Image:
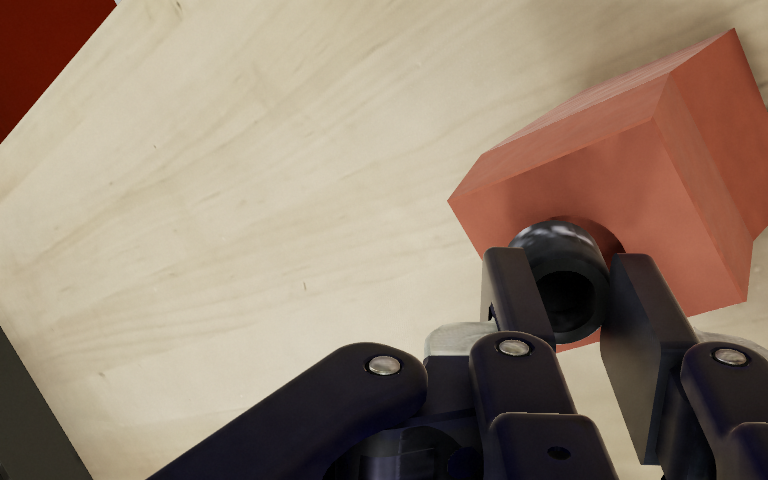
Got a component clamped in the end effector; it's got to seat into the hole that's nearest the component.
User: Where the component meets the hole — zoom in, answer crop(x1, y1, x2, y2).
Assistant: crop(430, 90, 700, 360)
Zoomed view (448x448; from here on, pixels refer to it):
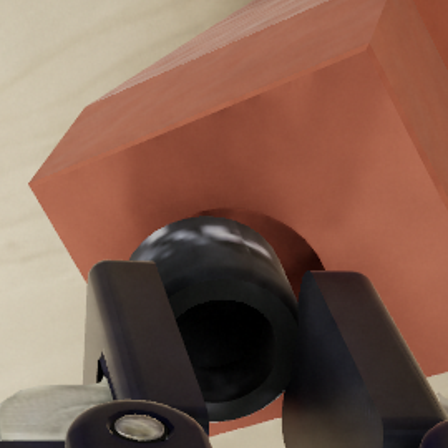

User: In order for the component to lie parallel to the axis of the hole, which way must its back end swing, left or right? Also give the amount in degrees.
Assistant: 17 degrees left

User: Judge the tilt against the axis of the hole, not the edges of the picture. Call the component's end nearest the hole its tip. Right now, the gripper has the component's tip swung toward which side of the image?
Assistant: Left

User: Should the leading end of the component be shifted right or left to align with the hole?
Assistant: right

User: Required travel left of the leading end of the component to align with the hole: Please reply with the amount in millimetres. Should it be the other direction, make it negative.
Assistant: -3.9

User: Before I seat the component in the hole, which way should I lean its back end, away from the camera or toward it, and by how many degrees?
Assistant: Away from the camera, by 13 degrees.

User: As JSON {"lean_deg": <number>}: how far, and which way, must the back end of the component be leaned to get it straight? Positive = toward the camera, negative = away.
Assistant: {"lean_deg": -13}

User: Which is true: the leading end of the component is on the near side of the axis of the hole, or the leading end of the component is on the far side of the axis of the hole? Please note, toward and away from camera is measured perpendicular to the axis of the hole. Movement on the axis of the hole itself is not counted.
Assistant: near side

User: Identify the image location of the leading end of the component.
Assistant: (201, 291)

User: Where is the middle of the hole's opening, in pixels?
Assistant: (236, 289)

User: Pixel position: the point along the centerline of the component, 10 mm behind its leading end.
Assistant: (211, 326)

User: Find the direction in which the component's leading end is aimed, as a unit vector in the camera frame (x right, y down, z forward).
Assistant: [0.05, -0.39, 0.92]

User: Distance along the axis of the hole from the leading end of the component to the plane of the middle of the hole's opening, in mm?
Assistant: 7.0 mm

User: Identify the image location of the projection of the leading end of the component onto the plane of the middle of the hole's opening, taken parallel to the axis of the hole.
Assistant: (213, 264)

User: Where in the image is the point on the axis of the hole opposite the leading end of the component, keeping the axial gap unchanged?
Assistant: (224, 317)
